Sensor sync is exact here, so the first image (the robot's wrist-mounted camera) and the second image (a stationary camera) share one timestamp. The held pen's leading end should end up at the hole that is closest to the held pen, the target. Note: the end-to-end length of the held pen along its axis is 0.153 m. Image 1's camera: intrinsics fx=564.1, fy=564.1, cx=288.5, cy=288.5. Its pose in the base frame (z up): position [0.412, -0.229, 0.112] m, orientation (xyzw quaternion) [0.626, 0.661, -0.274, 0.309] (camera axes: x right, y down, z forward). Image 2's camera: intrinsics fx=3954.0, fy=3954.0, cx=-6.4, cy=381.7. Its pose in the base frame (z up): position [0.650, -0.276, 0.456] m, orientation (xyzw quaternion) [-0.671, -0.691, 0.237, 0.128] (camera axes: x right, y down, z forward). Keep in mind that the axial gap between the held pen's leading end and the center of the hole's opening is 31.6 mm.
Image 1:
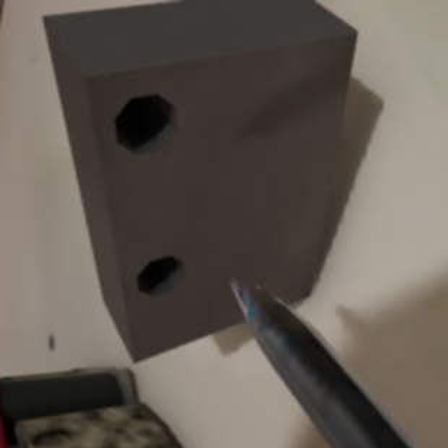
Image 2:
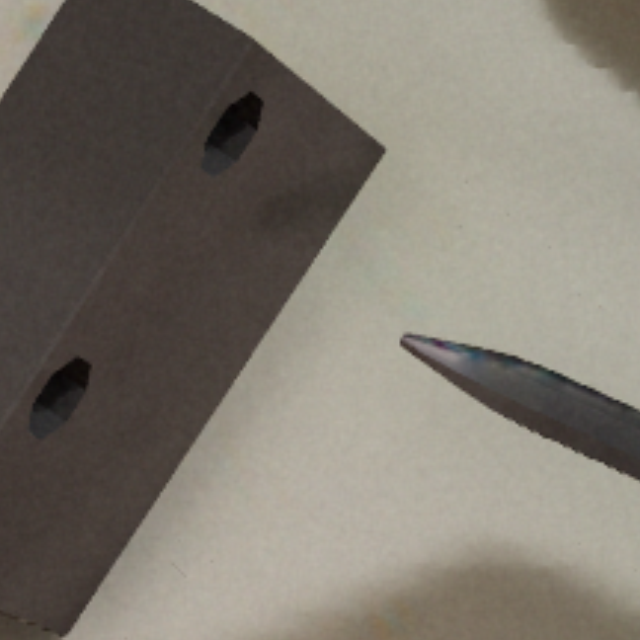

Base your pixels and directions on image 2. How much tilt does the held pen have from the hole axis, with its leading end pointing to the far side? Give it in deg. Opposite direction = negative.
-0.7
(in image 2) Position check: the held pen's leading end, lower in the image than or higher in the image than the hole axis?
Lower
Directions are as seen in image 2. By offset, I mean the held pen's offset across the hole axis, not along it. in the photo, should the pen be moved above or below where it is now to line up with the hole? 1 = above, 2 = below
1
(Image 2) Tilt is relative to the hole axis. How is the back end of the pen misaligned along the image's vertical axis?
Tilted up
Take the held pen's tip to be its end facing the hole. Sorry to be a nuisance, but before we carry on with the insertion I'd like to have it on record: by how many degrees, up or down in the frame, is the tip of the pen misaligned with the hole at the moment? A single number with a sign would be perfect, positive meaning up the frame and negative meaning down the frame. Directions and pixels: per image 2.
-8.4°
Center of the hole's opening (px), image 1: (147, 125)
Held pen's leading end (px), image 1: (234, 278)
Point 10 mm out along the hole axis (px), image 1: (169, 155)
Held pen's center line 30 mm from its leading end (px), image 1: (349, 411)
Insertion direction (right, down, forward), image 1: [-0.51, -0.66, 0.56]
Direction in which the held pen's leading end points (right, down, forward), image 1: [-0.53, -0.55, 0.65]
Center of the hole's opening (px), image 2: (232, 134)
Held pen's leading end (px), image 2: (401, 338)
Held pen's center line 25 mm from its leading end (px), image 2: (592, 423)
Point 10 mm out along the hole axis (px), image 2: (297, 176)
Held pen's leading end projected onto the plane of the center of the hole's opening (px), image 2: (192, 202)
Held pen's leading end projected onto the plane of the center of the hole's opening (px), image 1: (157, 169)
